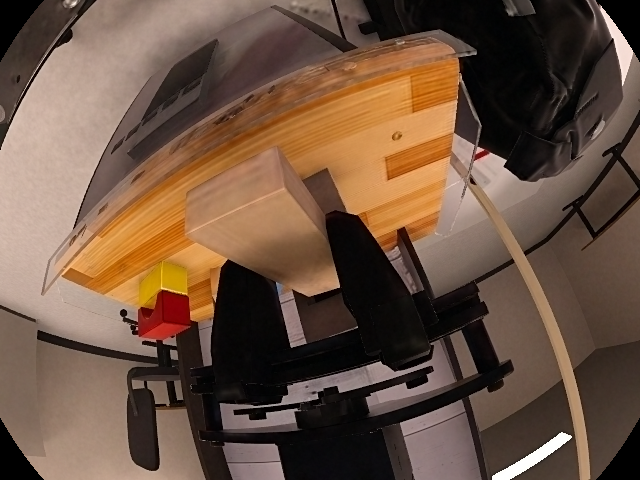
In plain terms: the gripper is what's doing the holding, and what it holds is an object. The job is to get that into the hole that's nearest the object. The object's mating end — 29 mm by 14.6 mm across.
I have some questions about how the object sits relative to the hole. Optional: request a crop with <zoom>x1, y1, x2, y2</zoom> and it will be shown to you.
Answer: <zoom>190, 150, 400, 360</zoom>
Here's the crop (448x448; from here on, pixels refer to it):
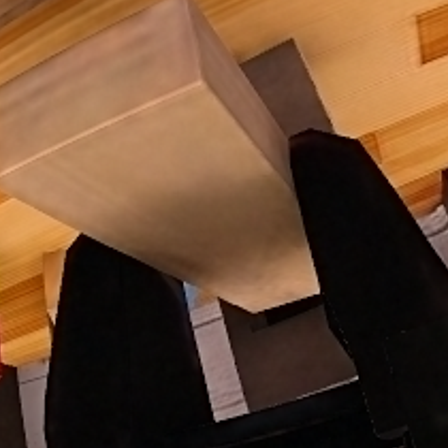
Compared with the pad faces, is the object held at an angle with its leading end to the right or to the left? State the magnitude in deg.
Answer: 0 deg
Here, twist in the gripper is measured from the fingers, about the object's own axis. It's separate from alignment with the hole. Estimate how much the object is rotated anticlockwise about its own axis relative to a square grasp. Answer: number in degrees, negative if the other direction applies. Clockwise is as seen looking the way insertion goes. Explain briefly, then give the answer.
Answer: Across its leading end, its midline runs from (247, 287) to (354, 253)
Square in the fingers, that would run from (248, 290) to (353, 251)
So it's rolled about 3° clockwise
So: -3
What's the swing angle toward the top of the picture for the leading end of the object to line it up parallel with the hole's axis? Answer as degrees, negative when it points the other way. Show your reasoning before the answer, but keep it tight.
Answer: Leading end at (299, 271)
50 mm back along its center line: (221, 211)
If it were straight, that would be at (203, 195)
The difference has a component of 18.9 px toward the bottom of the picture
At about 5.36 px/mm, that's 18.9 / 5.36 = 3.5 mm
Its rear end leans asin(3.5 / 50) = 4° that way, so its leading end points toward the top of the picture
So: -4
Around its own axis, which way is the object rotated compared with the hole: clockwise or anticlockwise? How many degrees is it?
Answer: 5 deg clockwise
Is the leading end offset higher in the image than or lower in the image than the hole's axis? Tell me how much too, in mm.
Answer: 2.4 mm higher
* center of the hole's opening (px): (296, 282)
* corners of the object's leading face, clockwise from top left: (241, 262), (346, 227), (362, 280), (253, 314)
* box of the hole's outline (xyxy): [236, 231, 361, 333]
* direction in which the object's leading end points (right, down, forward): [0.30, 0.34, 0.89]
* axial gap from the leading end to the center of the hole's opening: 1.7 mm
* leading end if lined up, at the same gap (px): (293, 281)
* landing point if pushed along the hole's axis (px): (302, 273)
